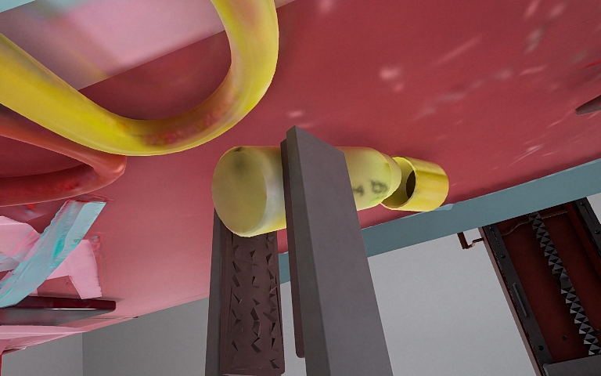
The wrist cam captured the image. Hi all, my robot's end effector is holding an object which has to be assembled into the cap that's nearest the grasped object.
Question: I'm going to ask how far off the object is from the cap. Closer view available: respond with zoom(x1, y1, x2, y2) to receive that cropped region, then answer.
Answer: zoom(280, 90, 430, 240)
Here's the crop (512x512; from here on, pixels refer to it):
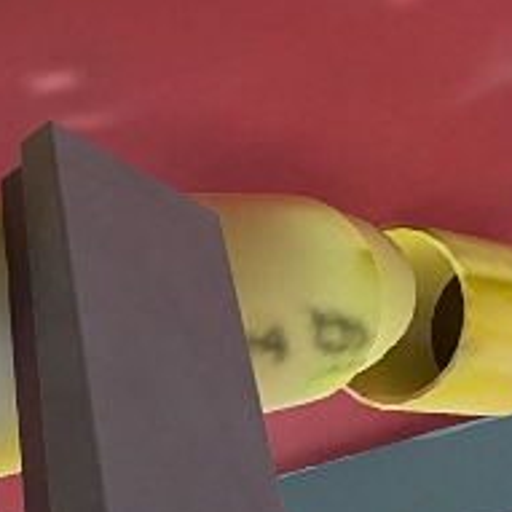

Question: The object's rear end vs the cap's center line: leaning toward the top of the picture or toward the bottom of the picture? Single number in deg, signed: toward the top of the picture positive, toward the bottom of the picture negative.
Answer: -7.1

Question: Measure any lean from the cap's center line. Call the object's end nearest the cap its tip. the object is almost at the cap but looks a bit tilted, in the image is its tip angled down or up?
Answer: its tip is angled up.

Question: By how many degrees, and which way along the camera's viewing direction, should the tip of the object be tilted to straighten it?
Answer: 11.9° toward the camera

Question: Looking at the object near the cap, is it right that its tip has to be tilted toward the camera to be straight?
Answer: Yes

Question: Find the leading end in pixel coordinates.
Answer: (351, 291)

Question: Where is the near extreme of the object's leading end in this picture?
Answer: (415, 299)

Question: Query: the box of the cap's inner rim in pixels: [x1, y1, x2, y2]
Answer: [327, 233, 464, 398]

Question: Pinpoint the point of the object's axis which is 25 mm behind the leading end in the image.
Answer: (245, 304)

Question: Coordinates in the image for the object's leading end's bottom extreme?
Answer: (344, 359)

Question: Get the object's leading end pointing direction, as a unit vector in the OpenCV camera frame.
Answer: [0.63, -0.08, 0.78]

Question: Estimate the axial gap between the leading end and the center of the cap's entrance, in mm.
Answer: 8 mm

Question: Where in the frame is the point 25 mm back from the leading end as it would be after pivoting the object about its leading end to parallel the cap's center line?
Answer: (212, 270)

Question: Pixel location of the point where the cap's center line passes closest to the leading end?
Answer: (351, 310)

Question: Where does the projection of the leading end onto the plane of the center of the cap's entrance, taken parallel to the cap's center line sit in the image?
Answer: (392, 298)
